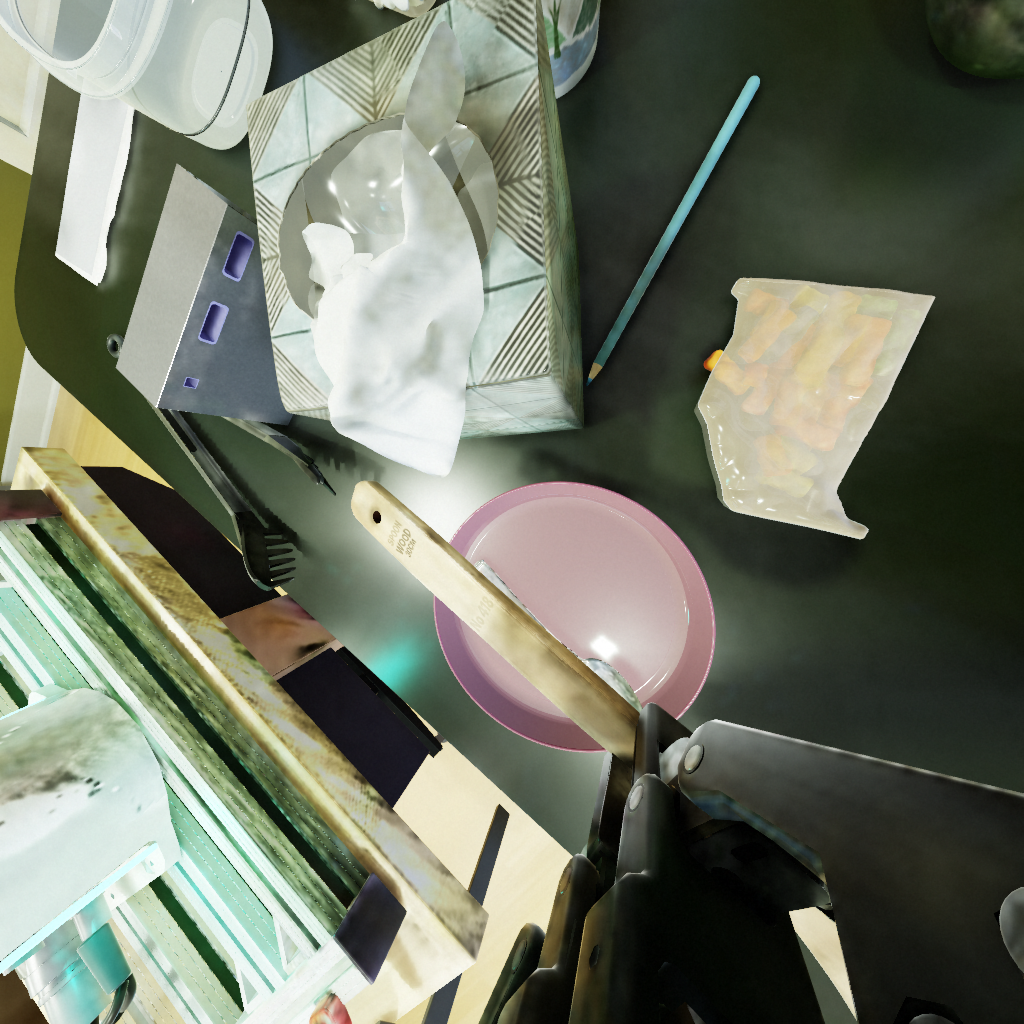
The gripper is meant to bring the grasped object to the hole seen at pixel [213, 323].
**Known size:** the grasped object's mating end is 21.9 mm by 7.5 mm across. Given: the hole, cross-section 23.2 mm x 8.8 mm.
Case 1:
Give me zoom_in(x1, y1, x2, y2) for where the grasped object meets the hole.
zoom_in(100, 130, 580, 610)
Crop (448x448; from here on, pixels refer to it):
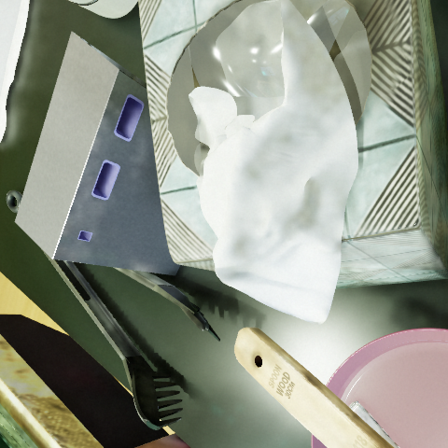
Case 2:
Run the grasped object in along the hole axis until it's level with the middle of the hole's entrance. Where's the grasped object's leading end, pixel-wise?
[66, 176]
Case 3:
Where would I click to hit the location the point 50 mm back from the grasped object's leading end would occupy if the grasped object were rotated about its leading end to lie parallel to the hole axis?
[307, 399]
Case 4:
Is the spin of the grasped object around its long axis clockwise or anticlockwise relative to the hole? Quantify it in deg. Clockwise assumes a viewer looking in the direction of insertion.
anticlockwise, 9°
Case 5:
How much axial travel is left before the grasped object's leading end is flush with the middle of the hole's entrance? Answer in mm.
156.8 mm
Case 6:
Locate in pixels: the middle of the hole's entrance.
[105, 180]
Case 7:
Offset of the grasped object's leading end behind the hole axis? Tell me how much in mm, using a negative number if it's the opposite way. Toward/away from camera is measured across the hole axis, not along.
-14.0
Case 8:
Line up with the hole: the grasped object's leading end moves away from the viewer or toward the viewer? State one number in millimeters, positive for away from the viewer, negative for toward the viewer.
14.0
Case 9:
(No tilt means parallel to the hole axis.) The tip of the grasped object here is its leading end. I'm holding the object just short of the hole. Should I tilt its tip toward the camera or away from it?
Toward the camera.
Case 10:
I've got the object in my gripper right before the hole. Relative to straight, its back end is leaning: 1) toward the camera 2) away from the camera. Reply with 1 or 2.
1
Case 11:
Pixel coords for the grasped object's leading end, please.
[241, 338]
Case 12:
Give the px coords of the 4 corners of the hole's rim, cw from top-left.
[104, 161], [119, 167], [107, 198], [92, 193]
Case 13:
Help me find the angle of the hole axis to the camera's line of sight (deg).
35°
